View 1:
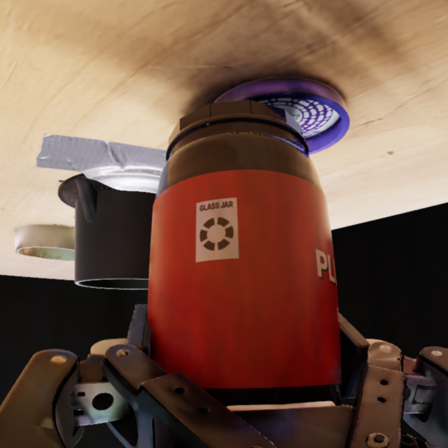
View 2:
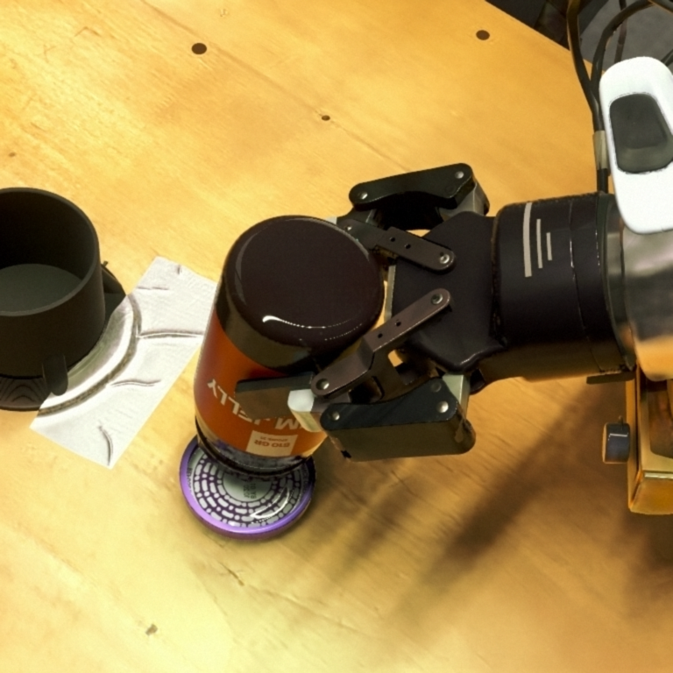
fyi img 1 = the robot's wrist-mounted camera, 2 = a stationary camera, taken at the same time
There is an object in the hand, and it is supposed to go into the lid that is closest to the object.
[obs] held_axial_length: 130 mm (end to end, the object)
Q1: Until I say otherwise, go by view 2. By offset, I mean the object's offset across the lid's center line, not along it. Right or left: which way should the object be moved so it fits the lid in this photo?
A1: left

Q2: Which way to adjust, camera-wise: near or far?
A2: Near.

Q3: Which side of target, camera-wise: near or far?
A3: Far.

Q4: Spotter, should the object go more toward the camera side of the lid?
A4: Yes

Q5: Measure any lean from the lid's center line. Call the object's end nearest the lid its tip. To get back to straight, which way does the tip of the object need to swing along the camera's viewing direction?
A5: Away from the camera

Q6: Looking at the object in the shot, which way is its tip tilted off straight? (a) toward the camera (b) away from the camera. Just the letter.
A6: a

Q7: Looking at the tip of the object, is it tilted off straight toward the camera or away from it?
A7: Toward

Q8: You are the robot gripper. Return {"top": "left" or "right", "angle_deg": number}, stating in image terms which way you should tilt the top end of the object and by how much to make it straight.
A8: {"top": "left", "angle_deg": 8.1}
